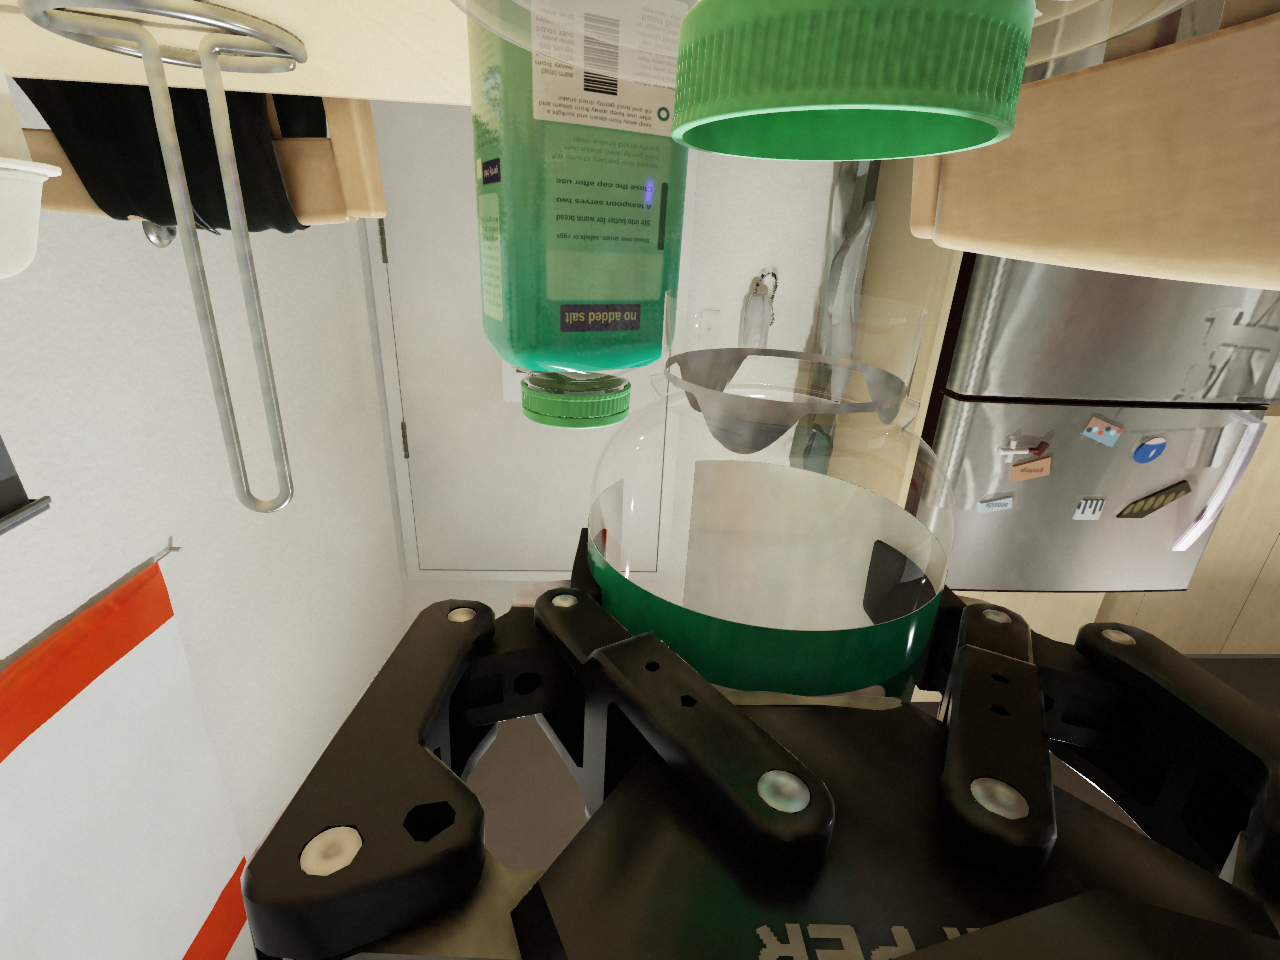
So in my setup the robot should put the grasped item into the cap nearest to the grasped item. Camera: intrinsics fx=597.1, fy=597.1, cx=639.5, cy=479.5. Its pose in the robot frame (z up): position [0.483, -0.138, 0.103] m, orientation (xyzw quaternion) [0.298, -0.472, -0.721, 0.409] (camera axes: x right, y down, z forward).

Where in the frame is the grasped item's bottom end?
(791, 298)

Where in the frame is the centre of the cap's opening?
(830, 137)

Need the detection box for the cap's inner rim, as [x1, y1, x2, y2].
[684, 106, 998, 157]

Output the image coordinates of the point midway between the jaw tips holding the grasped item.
(734, 553)

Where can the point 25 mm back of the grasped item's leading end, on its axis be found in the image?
(774, 418)

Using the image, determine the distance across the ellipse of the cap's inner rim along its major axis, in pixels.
314

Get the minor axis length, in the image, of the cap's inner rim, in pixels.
51

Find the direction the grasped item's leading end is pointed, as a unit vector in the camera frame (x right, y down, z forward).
[0.04, -0.92, -0.40]

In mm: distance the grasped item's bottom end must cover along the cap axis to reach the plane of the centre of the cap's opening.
29 mm

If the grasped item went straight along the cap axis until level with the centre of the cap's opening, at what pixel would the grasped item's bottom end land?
(813, 133)

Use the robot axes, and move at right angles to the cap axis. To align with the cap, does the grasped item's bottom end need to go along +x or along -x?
-x

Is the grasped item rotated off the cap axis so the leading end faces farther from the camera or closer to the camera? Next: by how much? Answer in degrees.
1° closer

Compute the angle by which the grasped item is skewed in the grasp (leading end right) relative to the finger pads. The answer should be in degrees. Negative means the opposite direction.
0

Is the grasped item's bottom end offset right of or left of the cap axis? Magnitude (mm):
3 mm left

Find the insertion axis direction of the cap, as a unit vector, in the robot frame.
[0.00, 0.00, -1.00]

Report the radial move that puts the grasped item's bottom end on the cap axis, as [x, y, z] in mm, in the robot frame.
[-4.6, -2.0, 0.0]

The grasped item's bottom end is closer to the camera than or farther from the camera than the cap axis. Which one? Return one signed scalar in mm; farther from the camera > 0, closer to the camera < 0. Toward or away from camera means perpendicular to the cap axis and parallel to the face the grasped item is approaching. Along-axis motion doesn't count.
-4
